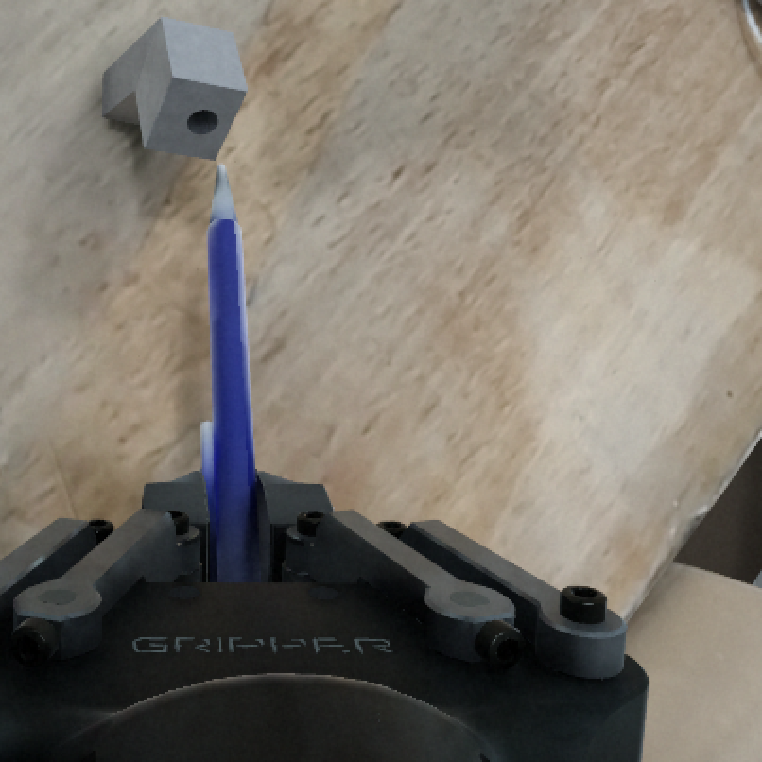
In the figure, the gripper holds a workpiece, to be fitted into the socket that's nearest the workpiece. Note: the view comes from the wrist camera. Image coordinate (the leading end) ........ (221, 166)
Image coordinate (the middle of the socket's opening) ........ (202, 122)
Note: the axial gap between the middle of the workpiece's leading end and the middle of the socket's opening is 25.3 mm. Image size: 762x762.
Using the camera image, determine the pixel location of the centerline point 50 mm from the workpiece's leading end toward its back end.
(227, 307)
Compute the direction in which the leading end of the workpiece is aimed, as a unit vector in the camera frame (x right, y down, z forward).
[-0.02, -0.84, 0.55]
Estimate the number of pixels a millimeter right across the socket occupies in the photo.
3.3
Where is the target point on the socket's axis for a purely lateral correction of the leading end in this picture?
(214, 180)
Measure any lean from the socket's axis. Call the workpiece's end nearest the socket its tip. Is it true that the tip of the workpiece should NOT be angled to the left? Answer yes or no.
no
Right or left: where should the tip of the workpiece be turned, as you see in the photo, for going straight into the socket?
left
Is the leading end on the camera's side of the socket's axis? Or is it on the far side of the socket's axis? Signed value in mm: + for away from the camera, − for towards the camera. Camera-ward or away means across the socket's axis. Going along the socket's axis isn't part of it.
-5
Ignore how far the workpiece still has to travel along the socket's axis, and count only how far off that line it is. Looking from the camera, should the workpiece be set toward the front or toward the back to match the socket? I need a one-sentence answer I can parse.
It should be set toward the back.
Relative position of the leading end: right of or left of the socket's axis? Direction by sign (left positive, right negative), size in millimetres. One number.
-3
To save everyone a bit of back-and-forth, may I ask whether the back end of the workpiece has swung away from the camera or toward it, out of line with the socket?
Away
